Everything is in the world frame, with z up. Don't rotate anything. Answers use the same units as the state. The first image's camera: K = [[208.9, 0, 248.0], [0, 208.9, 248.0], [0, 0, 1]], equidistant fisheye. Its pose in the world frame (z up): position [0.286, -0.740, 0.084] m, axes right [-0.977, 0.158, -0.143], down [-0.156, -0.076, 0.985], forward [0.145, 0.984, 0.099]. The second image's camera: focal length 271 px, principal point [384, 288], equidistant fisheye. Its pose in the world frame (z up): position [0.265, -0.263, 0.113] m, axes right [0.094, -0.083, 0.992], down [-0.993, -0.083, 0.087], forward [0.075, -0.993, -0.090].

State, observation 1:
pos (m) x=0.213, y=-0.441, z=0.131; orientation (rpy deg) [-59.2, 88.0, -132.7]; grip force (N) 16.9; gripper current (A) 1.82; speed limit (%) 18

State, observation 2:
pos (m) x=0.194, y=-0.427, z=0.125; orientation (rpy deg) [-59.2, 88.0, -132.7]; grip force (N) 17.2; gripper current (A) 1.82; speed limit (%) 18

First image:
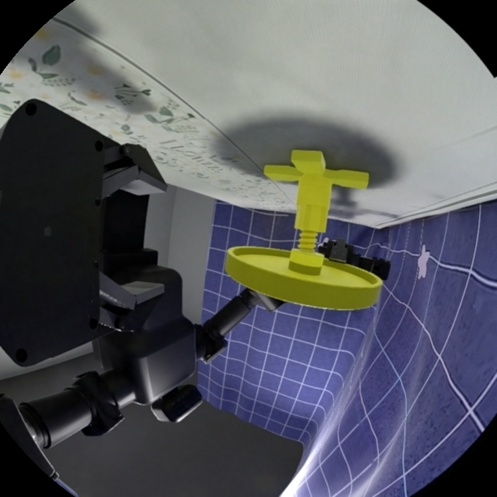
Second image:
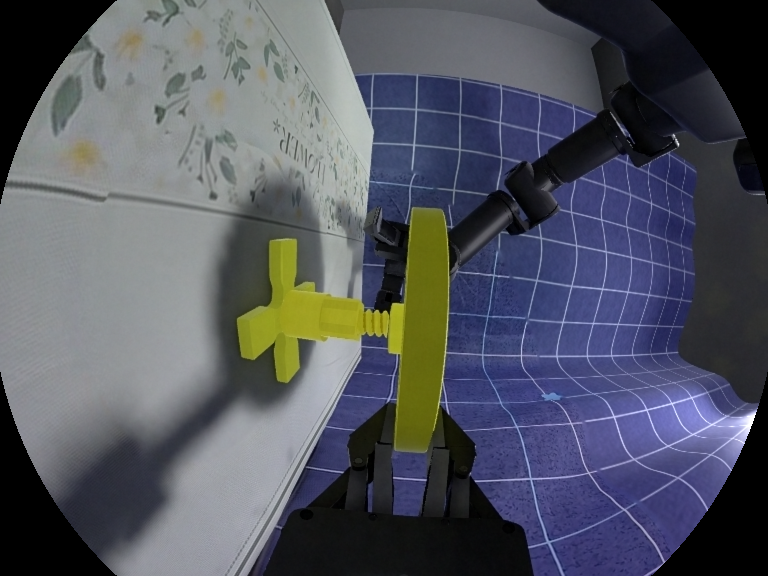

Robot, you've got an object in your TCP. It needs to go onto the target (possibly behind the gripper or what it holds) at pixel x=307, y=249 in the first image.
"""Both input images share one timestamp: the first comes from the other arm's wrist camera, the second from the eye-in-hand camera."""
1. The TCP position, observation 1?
x=0.213, y=-0.441, z=0.131

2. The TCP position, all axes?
x=0.194, y=-0.427, z=0.125

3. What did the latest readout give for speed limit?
18%
